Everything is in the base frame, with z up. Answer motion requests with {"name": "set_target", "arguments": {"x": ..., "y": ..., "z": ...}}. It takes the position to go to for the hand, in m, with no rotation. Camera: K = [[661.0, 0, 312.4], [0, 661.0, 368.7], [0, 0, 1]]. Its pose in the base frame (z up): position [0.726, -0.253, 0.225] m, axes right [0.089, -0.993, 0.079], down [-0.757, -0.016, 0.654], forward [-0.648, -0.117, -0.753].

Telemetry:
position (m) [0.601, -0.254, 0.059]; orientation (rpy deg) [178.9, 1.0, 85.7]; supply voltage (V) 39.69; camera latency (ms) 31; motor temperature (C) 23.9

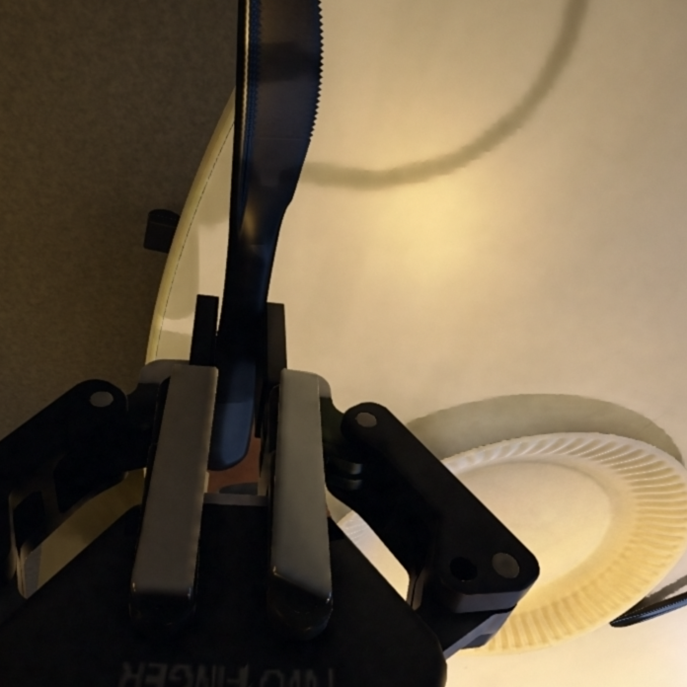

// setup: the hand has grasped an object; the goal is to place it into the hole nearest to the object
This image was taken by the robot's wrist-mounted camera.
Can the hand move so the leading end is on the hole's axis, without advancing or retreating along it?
{"name": "set_target", "arguments": {"x": 0.599, "y": -0.267, "z": 0.054}}
